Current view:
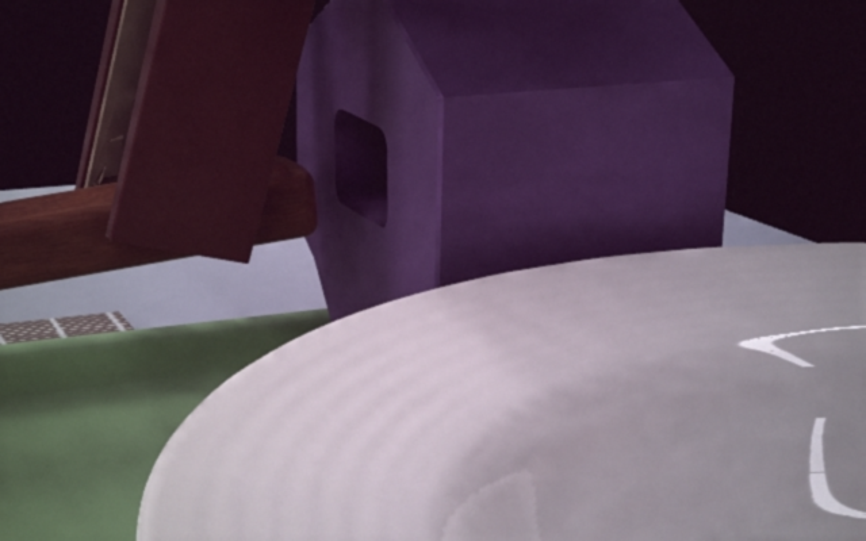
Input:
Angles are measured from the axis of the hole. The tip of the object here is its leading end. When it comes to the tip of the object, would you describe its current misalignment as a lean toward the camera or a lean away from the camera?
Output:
Toward

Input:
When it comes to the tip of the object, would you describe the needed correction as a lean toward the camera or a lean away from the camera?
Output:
Away

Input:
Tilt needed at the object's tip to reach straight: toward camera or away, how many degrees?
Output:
Away, 3°

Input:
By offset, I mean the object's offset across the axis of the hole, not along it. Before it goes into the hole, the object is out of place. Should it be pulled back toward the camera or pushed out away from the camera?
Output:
Pulled back

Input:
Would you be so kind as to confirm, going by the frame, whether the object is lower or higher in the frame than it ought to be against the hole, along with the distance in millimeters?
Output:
Lower, 4 mm

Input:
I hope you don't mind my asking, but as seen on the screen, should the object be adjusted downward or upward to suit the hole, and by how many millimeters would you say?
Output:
Upward, 4 mm

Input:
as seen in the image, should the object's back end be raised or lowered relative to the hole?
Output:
it should be raised.

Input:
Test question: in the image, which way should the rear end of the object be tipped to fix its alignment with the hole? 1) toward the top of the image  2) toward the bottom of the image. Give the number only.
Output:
1
